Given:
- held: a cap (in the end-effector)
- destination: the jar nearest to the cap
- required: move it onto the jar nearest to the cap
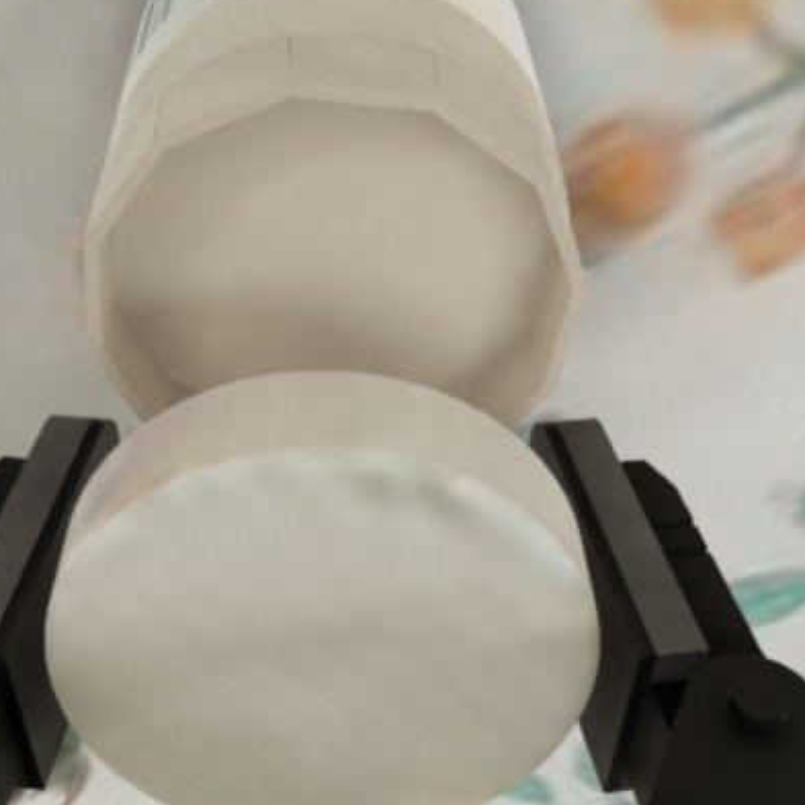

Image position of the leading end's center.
(324, 589)
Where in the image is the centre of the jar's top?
(333, 320)
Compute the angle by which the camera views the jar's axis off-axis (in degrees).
36
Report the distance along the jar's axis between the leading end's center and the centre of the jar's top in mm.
11 mm
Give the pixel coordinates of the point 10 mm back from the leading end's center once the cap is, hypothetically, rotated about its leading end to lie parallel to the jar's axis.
(324, 665)
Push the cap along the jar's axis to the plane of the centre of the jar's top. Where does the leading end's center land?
(324, 516)
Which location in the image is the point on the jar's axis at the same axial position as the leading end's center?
(334, 391)
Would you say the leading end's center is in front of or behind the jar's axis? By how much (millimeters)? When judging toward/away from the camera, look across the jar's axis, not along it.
27 mm behind
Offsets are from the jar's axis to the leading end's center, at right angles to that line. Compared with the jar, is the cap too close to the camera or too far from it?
Too far
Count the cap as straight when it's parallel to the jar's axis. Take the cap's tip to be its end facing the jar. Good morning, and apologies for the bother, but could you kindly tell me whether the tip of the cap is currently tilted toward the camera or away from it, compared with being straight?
Away
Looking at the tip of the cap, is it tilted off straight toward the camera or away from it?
Away
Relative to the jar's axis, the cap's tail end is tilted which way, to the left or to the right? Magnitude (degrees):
0 degrees
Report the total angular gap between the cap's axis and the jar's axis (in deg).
7
